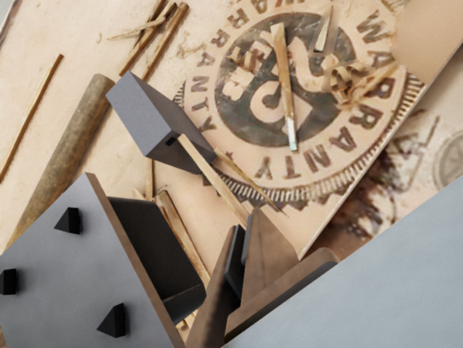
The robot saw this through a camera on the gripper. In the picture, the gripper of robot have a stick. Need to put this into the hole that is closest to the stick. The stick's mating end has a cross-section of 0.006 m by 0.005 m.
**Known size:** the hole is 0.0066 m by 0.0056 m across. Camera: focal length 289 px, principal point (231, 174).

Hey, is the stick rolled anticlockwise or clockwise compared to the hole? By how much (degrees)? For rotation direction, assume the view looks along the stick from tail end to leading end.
Unclear from this view: somewhere between 26° clockwise and 13° anticlockwise. A closer look or another angle would help.
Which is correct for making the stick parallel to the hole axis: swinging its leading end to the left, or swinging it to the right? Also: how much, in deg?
2° right
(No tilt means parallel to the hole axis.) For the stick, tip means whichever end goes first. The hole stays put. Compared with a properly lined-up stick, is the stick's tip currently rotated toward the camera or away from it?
The tip is rotated 12° toward the camera.
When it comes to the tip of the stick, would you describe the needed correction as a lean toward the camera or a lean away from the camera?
Away
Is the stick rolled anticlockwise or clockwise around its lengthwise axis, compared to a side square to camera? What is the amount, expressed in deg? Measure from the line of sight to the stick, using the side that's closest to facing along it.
Can't tell exactly from this view: somewhere between 9° clockwise and 30° anticlockwise. A closer look or another angle would help.
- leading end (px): (181, 136)
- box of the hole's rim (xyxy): [164, 136, 176, 146]
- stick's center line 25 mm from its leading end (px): (207, 169)
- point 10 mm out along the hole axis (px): (179, 153)
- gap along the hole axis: 2 mm
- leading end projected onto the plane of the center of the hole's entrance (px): (179, 134)
